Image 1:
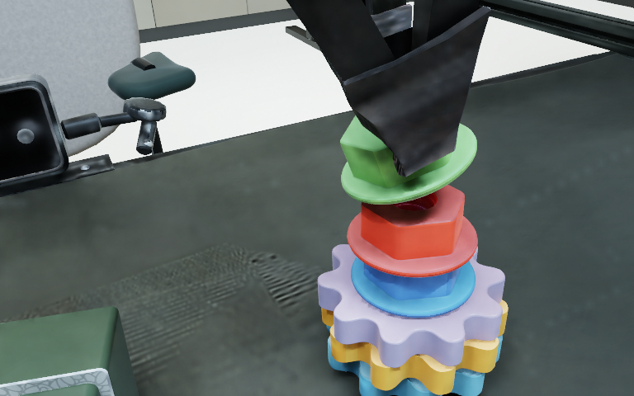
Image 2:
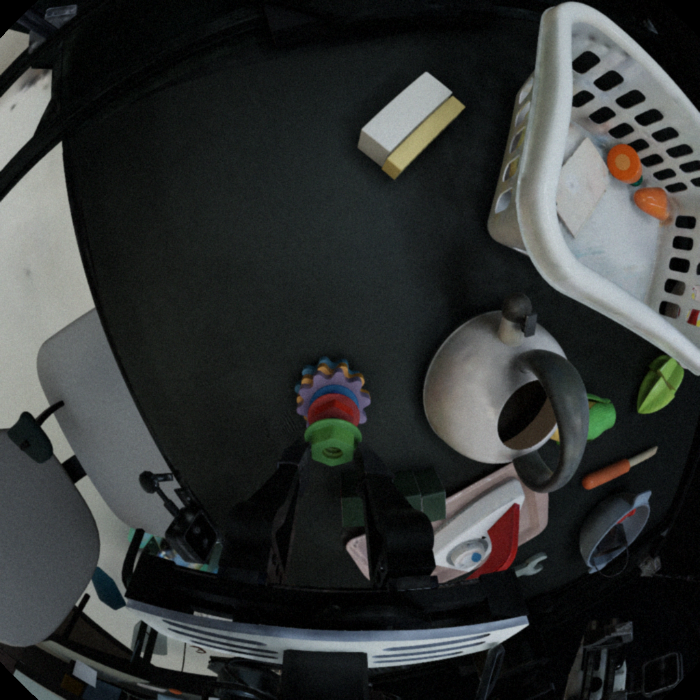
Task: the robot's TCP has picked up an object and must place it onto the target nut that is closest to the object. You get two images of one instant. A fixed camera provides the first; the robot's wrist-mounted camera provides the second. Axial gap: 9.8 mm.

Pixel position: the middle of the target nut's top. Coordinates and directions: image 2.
(333, 426)

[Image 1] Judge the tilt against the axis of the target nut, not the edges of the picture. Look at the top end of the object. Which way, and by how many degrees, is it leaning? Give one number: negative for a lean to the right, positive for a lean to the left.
+20°

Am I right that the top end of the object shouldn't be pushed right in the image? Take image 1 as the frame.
No

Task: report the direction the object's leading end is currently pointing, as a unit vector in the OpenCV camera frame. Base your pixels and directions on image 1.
[0.37, 0.79, 0.49]

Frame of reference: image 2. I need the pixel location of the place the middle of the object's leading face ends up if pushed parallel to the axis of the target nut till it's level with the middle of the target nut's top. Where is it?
(333, 428)

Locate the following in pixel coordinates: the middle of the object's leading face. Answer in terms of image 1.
(408, 163)

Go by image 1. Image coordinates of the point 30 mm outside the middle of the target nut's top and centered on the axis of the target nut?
(420, 86)

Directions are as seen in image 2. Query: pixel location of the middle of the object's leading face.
(333, 436)

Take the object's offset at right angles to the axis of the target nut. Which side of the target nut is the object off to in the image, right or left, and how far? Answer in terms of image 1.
Left, 1.8 mm

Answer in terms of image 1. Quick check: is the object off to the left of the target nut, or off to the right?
It's off to the left.

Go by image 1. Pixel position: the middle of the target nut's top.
(413, 197)

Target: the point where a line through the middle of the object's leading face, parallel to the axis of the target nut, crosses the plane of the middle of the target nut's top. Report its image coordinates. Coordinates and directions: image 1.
(406, 197)

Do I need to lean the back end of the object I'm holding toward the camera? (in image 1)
No.

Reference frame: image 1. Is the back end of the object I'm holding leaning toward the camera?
Yes.

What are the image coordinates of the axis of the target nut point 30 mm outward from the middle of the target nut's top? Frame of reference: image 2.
(333, 452)

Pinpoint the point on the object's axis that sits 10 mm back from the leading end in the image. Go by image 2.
(332, 449)

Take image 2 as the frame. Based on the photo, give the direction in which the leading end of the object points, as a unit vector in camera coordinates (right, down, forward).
[0.00, -0.58, 0.81]
